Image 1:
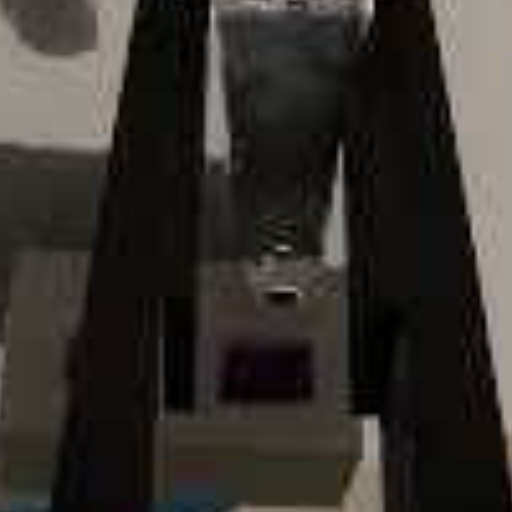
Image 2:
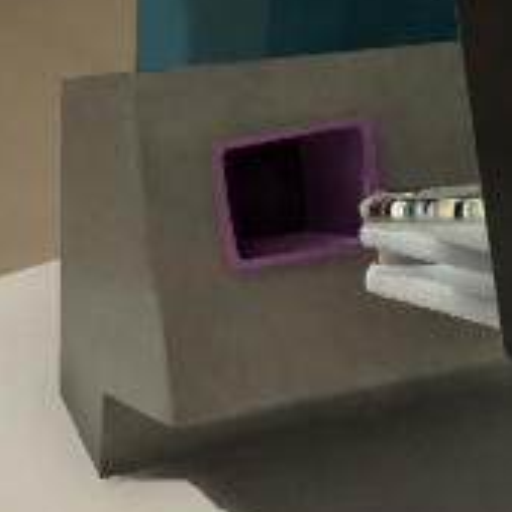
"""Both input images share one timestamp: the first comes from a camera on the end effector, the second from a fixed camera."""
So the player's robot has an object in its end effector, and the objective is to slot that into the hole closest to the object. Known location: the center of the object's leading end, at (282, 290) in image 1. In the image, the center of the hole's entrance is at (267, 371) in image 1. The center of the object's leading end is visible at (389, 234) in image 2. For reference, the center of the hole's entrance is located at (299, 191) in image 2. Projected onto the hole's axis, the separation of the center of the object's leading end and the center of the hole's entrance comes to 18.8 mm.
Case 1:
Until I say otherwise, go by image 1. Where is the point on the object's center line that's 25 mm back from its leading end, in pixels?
(285, 184)
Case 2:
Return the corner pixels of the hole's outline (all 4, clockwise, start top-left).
(222, 336), (312, 341), (313, 405), (221, 401)
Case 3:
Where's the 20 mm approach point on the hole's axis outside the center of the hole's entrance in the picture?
(283, 303)
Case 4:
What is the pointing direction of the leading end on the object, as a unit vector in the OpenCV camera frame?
[0.00, 0.64, 0.77]
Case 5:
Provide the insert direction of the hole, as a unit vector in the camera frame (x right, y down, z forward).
[-0.10, 0.62, 0.77]
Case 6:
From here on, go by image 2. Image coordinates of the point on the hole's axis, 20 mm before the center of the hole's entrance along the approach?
(392, 199)
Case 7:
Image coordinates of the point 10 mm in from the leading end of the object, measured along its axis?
(456, 241)
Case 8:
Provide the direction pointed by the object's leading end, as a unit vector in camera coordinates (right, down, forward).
[-0.62, -0.03, 0.78]
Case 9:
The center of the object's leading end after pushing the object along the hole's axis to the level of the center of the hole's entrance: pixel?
(303, 223)
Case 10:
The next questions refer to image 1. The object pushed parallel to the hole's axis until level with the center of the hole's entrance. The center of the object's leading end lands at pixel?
(267, 353)
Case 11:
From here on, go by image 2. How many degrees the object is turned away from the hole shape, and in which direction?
3° clockwise
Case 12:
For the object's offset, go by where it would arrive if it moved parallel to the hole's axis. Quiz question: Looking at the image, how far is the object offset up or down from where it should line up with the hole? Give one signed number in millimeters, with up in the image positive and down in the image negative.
-3 mm
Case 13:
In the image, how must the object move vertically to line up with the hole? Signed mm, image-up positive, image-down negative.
+3 mm
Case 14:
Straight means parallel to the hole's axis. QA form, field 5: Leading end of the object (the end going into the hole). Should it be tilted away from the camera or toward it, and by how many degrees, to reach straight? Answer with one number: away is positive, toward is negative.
6°
